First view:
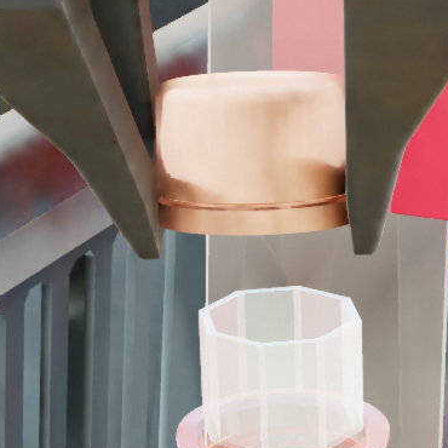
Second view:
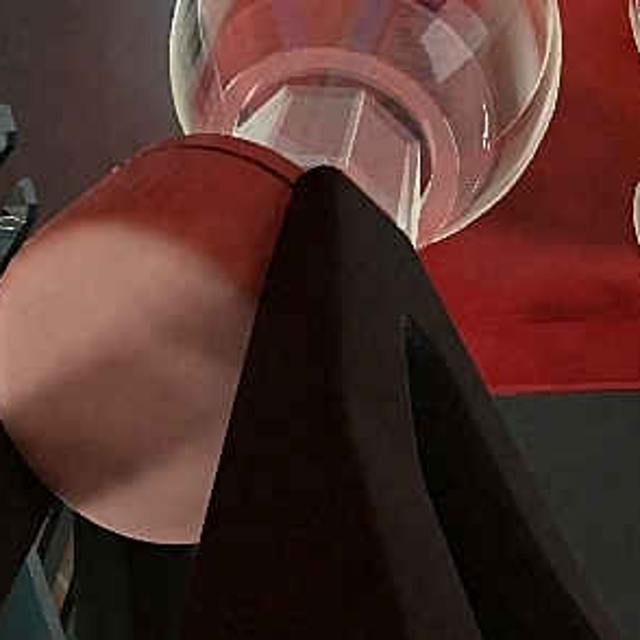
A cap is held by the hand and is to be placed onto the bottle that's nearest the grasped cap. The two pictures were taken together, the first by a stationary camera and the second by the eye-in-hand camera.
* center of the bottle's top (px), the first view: (279, 315)
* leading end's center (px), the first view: (257, 219)
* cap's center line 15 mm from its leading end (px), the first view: (255, 117)
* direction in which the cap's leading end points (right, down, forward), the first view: [0.03, 0.98, 0.18]
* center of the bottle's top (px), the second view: (304, 248)
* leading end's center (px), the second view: (220, 280)
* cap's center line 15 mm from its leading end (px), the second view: (159, 355)
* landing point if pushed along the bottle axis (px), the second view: (246, 213)
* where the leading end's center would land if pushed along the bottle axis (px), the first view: (260, 299)

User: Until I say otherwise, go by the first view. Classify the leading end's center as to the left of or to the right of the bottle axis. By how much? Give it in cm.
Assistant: 0.27 cm left

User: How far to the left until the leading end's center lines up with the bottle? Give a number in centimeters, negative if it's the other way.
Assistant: -0.27

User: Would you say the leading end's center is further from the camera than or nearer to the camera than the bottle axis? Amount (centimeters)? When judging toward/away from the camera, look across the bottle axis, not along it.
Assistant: 0.68 cm further

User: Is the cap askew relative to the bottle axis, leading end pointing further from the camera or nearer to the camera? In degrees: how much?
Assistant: 11.2° nearer
